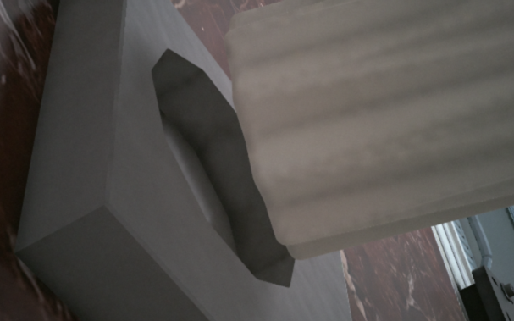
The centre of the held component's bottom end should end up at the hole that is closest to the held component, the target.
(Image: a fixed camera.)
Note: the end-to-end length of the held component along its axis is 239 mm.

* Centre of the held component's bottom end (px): x=259, y=139
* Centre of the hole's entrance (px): x=228, y=167
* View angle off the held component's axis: 82.6 degrees
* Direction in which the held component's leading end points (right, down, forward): [-0.96, 0.25, 0.14]
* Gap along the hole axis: 14.4 mm
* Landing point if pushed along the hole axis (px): x=222, y=159
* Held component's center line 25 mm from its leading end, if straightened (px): x=325, y=104

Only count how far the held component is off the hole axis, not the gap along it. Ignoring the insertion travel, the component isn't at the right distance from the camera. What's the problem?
It's too close to the camera.

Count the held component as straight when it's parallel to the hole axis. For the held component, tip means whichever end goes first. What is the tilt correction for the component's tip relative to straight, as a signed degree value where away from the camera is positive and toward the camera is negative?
+7.7°

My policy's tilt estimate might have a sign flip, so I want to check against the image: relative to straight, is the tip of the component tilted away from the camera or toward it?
The tip is tilted toward the camera.

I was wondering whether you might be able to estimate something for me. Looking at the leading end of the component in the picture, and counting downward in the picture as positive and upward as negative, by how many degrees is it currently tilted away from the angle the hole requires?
-13.0°

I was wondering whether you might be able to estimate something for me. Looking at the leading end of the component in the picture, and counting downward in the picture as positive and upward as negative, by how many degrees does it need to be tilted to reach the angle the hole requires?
+13.0°
